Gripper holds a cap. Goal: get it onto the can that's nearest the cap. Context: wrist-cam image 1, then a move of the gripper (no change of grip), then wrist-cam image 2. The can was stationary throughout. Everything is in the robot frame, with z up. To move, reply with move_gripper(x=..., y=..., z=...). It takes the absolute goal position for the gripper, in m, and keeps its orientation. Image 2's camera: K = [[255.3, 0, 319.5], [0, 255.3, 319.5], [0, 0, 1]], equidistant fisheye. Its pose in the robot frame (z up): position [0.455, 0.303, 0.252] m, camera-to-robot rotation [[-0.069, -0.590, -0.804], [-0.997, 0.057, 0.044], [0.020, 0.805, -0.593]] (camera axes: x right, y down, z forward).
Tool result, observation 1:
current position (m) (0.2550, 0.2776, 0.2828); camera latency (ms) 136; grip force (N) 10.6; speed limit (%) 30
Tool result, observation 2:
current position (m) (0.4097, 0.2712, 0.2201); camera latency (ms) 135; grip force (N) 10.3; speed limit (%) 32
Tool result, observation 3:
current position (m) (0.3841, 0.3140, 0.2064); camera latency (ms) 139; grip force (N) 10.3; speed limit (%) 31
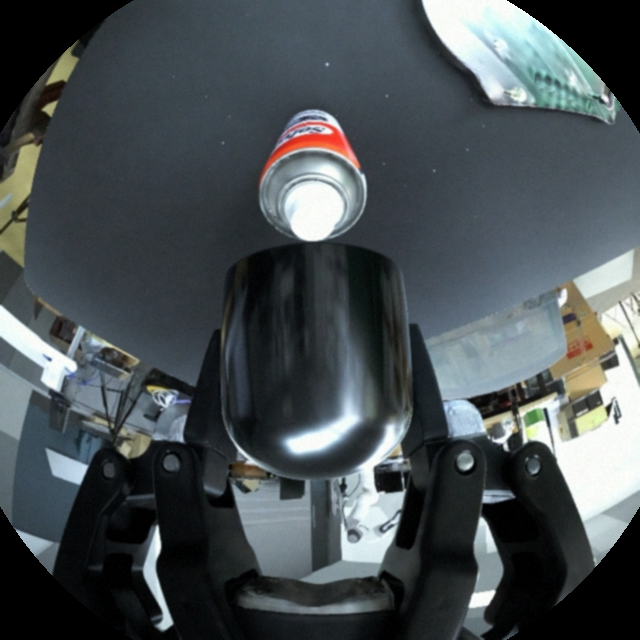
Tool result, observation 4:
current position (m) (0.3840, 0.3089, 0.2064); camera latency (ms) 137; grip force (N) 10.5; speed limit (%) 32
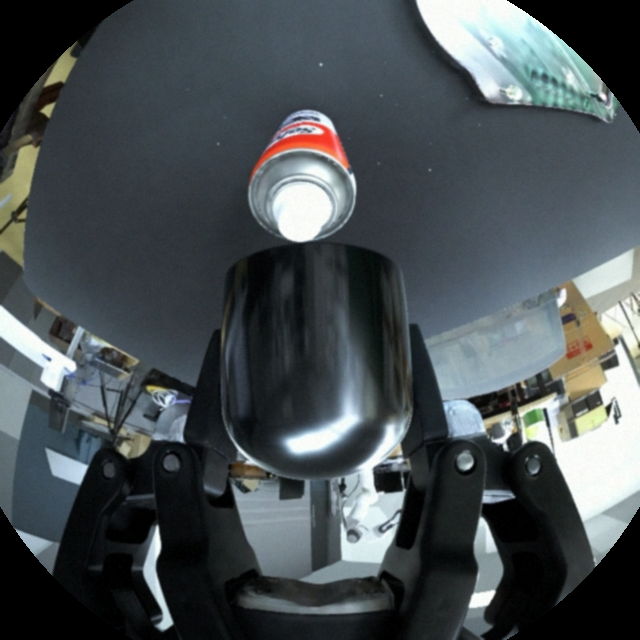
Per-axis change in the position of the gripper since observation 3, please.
(-0.0001, -0.0051, 0.0000)
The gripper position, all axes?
(0.3840, 0.3089, 0.2064)
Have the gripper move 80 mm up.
move_gripper(x=0.3840, y=0.3089, z=0.2864)
